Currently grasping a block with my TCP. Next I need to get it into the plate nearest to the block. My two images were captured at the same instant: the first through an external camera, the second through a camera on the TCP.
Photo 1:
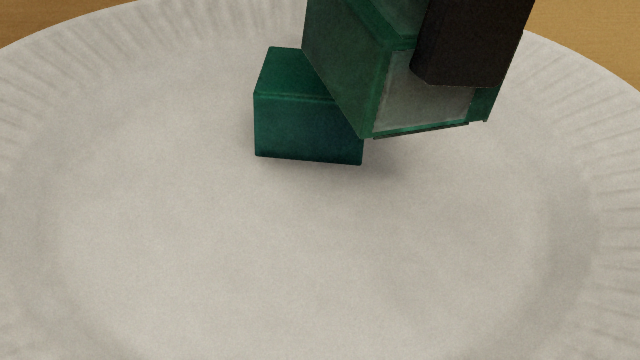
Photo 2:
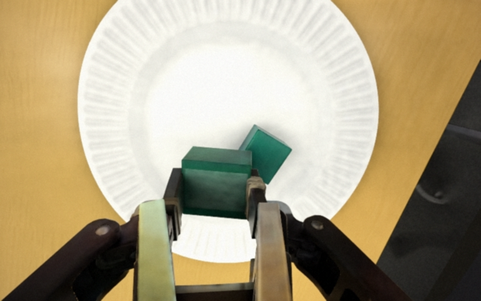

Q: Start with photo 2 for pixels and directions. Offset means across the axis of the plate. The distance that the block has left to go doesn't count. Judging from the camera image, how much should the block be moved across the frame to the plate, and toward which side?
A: 5.3 mm toward the right
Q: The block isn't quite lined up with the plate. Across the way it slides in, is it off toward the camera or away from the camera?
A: away
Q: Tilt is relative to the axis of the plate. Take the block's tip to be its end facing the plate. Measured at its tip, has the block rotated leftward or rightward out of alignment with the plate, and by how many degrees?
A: Rightward, 7°
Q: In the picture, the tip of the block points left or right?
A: right
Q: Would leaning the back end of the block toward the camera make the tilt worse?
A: No
